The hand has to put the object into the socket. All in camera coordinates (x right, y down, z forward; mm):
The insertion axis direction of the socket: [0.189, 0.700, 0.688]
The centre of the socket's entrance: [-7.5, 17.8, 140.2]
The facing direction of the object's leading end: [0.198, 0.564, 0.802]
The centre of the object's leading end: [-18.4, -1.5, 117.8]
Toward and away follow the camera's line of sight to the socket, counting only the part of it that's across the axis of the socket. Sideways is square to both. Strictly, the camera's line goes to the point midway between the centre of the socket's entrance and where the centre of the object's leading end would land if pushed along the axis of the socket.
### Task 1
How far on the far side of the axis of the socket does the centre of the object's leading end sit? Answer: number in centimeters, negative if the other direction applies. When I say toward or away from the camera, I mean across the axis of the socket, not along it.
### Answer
-0.1

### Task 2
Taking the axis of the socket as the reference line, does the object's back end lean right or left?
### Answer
left

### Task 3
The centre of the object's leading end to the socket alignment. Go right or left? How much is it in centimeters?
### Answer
right, 0.6 cm

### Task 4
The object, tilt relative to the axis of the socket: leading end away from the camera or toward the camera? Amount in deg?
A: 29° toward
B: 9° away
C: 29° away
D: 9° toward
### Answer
B
